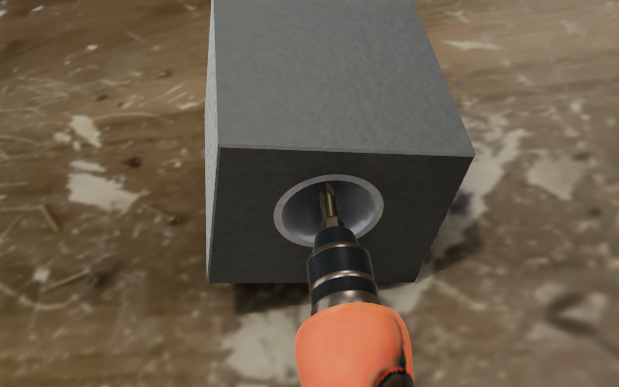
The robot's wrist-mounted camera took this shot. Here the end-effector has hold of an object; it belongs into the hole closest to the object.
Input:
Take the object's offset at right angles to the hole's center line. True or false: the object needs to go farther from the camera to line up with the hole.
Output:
True
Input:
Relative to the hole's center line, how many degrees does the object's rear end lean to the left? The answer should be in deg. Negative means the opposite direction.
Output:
0.7
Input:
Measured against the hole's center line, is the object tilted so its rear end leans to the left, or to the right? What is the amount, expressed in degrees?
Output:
0.7° left
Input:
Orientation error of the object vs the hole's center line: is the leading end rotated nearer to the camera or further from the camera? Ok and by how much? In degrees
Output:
1.4° nearer
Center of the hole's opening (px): (328, 213)
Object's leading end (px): (325, 182)
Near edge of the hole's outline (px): (323, 181)
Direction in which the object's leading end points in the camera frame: [-0.11, -0.75, 0.65]
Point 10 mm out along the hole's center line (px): (335, 252)
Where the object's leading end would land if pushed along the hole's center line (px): (323, 174)
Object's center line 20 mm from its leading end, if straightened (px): (340, 268)
